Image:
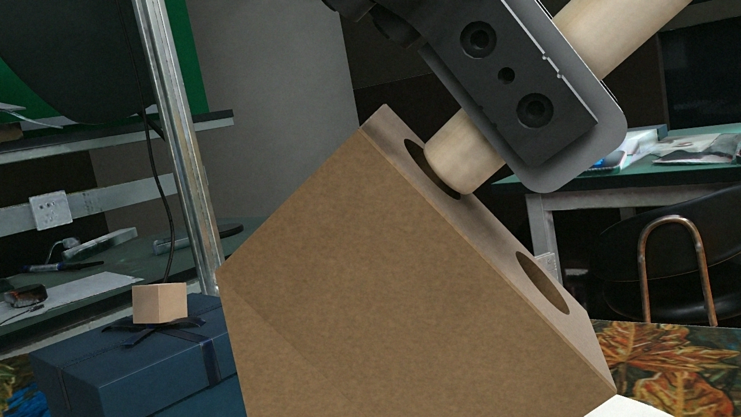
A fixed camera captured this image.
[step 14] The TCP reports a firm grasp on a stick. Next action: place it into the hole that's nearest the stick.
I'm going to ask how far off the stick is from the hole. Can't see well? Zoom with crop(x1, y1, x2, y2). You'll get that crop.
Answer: crop(350, 50, 640, 340)
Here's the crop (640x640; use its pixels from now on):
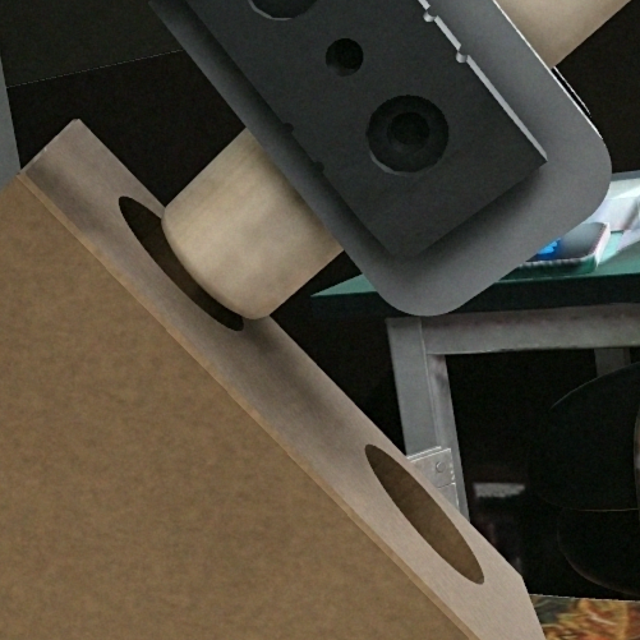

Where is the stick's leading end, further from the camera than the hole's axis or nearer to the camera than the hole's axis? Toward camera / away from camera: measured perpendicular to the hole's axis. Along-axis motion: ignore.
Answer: Nearer

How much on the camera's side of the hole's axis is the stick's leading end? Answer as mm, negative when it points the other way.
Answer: +1.9

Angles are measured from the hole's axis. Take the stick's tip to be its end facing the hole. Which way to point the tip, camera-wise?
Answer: Toward the camera.

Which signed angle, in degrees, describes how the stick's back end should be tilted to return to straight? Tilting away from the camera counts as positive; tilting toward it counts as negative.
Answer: +6°

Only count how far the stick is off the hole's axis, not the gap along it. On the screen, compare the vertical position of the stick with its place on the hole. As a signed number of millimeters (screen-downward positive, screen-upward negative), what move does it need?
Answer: -2.3 mm

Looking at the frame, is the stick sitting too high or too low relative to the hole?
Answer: Too low

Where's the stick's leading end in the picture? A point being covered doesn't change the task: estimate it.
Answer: (208, 268)

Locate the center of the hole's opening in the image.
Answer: (181, 262)

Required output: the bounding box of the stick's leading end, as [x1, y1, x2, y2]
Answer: [154, 213, 260, 325]

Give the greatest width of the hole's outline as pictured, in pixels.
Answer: 181 px

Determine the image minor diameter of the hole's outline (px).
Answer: 37 px

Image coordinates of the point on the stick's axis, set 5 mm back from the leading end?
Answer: (244, 235)

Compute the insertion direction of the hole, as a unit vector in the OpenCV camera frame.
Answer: [-0.70, 0.65, 0.31]

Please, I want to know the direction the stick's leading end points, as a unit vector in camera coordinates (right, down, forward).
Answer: [-0.66, 0.63, 0.40]

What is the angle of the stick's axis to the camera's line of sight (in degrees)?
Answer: 73 degrees

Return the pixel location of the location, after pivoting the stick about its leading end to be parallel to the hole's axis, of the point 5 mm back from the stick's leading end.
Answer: (245, 235)

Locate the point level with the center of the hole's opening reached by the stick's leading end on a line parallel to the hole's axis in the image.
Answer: (194, 281)
